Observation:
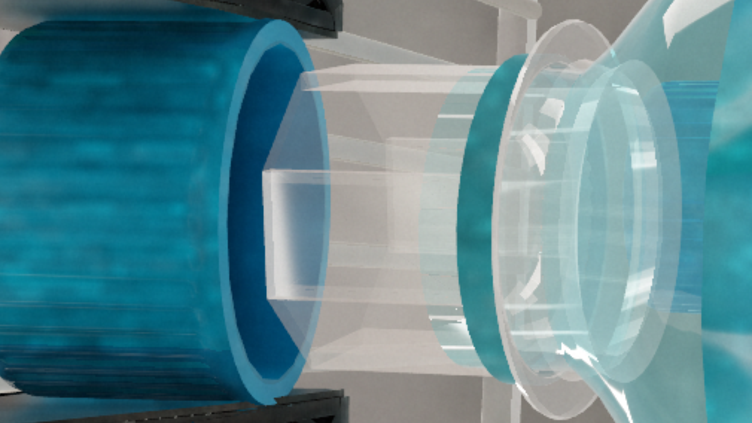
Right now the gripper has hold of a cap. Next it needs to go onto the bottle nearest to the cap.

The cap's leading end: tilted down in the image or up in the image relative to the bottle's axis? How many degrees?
Up, 1°
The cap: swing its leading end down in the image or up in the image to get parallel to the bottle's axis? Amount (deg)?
Down, 1°
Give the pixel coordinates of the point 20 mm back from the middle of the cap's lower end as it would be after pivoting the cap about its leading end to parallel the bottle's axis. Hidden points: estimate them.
(59, 206)
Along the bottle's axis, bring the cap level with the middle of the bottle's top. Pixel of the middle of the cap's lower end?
(313, 213)
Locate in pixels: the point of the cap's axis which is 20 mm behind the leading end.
(36, 209)
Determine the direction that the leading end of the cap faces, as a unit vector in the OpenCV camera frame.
[1.00, 0.01, 0.00]
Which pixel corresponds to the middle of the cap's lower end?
(281, 212)
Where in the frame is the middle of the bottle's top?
(332, 213)
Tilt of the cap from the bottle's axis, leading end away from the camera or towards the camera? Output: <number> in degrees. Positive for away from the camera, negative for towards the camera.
11
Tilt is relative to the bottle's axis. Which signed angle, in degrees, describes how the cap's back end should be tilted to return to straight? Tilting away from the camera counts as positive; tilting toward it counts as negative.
+11°
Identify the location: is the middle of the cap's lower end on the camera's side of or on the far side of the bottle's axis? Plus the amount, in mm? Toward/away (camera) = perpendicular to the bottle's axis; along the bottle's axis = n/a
Camera's side, 3.5 mm
